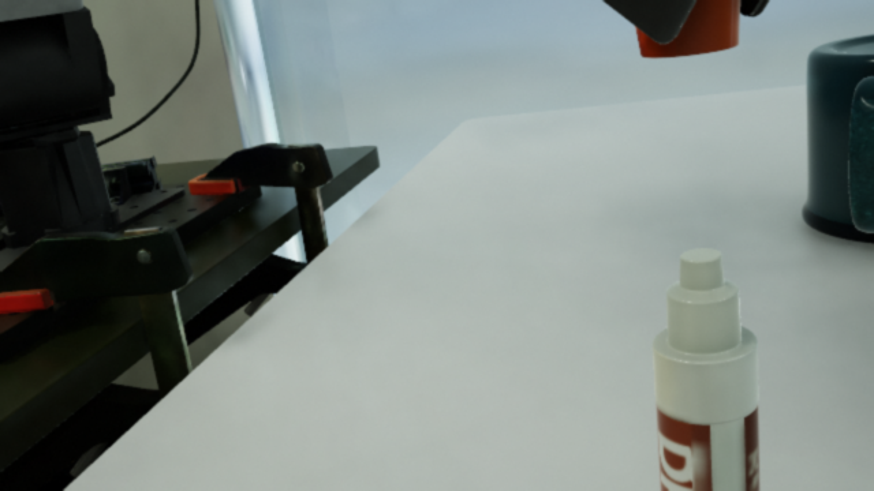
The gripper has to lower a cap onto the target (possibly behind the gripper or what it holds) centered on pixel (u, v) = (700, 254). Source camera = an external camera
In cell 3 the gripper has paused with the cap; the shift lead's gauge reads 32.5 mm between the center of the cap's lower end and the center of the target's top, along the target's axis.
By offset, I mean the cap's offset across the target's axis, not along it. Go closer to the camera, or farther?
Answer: Closer.
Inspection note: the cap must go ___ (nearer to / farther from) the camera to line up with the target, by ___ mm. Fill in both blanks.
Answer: Nearer to, 5 mm
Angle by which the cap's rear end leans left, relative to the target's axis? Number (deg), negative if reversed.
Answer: 0
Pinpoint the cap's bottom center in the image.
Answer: [689, 50]
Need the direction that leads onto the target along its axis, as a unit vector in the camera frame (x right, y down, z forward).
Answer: [0.14, 0.95, 0.29]
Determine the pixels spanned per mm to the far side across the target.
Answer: 2.0
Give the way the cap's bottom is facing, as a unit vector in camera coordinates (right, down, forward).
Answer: [0.14, 0.95, 0.27]
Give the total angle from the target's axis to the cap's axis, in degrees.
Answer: 1
